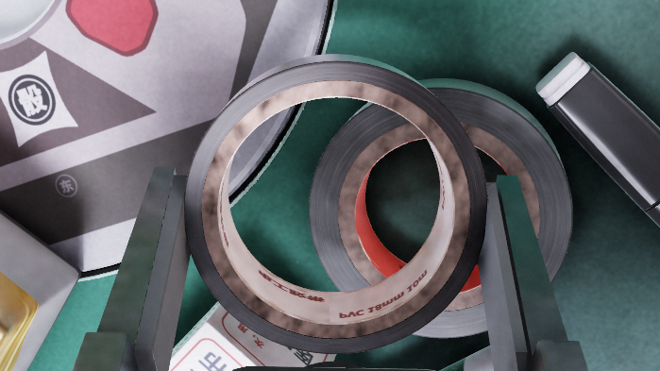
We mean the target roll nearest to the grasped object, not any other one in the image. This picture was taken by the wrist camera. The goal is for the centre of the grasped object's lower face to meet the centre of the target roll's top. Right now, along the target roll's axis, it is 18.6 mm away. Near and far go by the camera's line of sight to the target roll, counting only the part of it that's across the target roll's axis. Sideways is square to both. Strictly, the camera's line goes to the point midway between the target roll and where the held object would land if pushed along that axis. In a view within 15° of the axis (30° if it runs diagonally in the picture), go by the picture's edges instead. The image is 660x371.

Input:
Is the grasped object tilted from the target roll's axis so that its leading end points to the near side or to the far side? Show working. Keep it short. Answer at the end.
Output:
Leading end at (334, 192)
10 mm back along its center line: (336, 204)
If it were straight, that would be at (325, 205)
The difference has a component of 5.1 px to the near side
At about 4.58 px/mm, that's 5.1 / 4.58 = 1.1 mm
Its tail end leans asin(1.1 / 10) = 6° that way, so its leading end points to the far side
Answer: far side

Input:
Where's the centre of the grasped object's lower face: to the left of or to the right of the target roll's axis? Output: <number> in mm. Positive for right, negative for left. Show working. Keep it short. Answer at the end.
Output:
Leading end at (334, 192), target roll at (436, 219)
Gap along the axis ≈ 18.6 mm
Pushed straight on, it lands at (349, 171)
Its miss has a component of 99.0 px left
Scale that way ≈ 4.18 px/mm
Offset = 99.0 / 4.18 = 23.7 mm
Answer: -23.7

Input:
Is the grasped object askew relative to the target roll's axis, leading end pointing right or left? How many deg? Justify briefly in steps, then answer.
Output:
Leading end at (334, 192)
10 mm back along its center line: (336, 204)
If it were straight, that would be at (325, 205)
The difference has a component of 9.0 px right
At about 4.87 px/mm, that's 9.0 / 4.87 = 1.8 mm
Its tail end leans asin(1.8 / 10) = 10° that way, so its leading end points left
Answer: 10 degrees left

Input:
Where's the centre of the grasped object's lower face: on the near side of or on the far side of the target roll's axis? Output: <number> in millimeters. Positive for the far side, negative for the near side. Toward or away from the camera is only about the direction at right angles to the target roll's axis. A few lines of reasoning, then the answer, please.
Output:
Leading end at (334, 192), target roll at (436, 219)
Gap along the axis ≈ 18.6 mm
Pushed straight on, it lands at (349, 171)
Its miss has a component of 9.5 px to the near side
Scale that way ≈ 3.99 px/mm
Offset = 9.5 / 3.99 = 2.4 mm
Answer: -2.4

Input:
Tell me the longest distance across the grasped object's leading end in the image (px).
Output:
274

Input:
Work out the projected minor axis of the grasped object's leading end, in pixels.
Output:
264

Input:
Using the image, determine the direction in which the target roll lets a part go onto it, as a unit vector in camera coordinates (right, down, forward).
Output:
[0.17, -0.29, 0.94]

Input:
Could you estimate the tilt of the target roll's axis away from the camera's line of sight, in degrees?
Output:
18

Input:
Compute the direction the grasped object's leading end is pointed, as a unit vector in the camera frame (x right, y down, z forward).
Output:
[-0.04, -0.26, 0.97]

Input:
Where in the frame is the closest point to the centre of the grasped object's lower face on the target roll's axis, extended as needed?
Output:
(430, 245)

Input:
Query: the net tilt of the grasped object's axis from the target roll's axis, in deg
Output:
12
